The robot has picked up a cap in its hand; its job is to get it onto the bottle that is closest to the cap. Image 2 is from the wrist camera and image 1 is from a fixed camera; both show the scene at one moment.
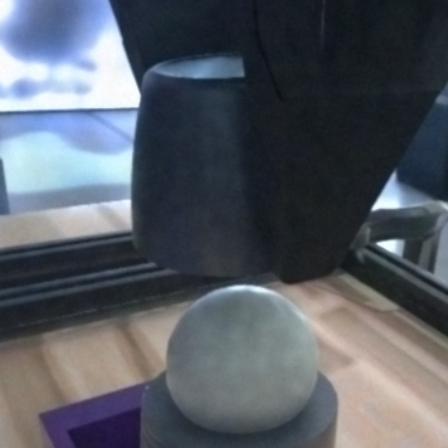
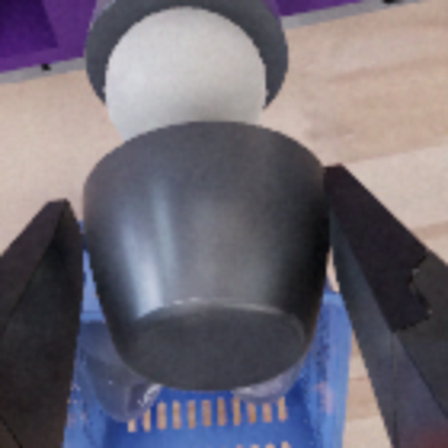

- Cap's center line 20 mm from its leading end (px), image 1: (240, 126)
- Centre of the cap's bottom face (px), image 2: (206, 202)
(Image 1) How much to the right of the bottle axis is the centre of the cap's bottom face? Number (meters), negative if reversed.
0.001
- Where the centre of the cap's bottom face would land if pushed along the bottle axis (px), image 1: (249, 299)
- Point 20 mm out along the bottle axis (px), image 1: (245, 204)
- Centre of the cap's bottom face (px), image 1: (250, 225)
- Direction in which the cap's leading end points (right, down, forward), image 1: [0.02, 0.90, 0.44]
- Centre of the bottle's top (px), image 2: (187, 142)
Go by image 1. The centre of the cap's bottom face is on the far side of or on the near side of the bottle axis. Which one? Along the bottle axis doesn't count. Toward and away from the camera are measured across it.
Near side
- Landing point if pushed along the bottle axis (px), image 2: (202, 141)
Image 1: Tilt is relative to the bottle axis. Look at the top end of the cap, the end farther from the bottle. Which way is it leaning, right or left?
Left
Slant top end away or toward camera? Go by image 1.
away
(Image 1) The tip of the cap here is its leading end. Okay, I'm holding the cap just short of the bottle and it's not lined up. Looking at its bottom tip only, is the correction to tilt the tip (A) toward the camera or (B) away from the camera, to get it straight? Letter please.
A
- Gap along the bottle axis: 0.017 m
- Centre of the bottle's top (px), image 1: (244, 293)
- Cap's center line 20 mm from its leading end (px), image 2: (212, 296)
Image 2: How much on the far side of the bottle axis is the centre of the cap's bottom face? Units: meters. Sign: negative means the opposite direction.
0.000
